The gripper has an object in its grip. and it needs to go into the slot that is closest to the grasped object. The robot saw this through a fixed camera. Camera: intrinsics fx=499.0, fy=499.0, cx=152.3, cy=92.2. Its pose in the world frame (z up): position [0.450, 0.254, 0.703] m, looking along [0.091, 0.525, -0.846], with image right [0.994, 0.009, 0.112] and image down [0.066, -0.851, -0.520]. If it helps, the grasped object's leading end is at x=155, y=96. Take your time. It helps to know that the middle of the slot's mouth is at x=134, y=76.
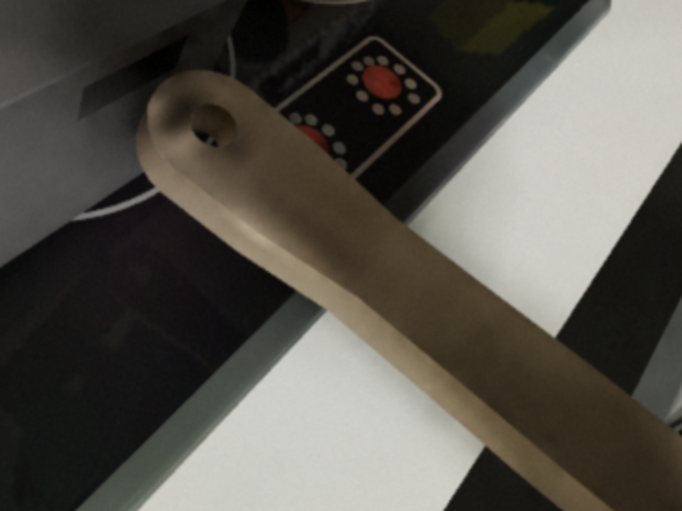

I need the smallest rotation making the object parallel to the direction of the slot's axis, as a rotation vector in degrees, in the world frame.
[-3, -2, -11]
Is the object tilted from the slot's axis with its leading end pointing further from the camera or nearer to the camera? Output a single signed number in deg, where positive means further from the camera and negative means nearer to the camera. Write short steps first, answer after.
If it were straight, the object would be seen about 70° from end-on
It's seen about 79° from end-on
Its tail end leans 79 - 70 = 9° further from the camera, so its leading end points nearer to the camera
Answer: -9
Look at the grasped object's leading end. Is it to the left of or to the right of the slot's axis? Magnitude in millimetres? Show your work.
Leading end at x=155, y=96, slot at x=134, y=76
Gap along the axis ≈ 5.1 mm
Pushed straight in, it lands at x=135, y=74
Its miss has a component of 2.3 px to the right
Scale that way ≈ 6.12 px/mm
Offset = 2.3 / 6.12 = 0.4 mm
Answer: 0.4 mm right
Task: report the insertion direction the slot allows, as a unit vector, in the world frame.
[-0.64, 0.77, 0.00]
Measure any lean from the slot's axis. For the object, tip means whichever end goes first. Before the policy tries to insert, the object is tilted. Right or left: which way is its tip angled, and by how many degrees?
Left, 8 degrees
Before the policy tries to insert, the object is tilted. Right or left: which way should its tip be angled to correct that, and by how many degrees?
Right, 8 degrees
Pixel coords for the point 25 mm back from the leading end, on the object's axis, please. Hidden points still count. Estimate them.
x=282, y=200
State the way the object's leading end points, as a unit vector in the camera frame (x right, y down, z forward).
[-0.76, -0.62, 0.20]
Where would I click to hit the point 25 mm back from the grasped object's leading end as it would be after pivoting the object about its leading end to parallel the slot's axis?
x=266, y=219
